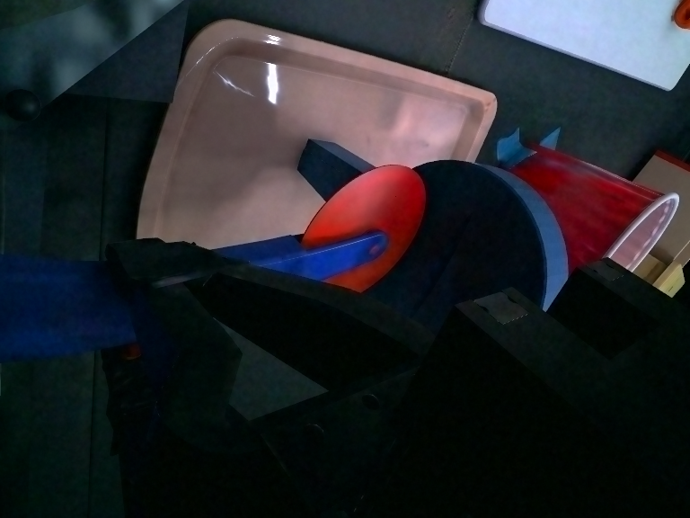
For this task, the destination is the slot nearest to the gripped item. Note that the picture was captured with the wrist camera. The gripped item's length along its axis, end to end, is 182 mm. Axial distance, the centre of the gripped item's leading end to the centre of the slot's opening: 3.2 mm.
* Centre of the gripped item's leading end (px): [417, 229]
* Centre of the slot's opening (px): [438, 270]
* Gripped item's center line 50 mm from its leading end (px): [320, 244]
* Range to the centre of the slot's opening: 20.6 cm
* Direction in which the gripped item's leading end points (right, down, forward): [0.75, -0.14, 0.65]
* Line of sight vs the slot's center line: 34°
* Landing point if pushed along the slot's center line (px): [422, 229]
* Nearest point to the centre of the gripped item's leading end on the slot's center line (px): [433, 270]

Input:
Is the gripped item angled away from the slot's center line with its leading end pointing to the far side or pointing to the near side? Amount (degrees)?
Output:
Near side, 5°

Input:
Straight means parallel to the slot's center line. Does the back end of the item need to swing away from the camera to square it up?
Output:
No

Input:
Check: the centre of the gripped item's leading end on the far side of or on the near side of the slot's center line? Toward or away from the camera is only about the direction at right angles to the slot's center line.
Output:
Far side

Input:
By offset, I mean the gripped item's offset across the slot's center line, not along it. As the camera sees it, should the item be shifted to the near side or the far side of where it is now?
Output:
the near side

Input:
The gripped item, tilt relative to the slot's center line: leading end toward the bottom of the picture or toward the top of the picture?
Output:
Up

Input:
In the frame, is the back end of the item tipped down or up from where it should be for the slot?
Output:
down
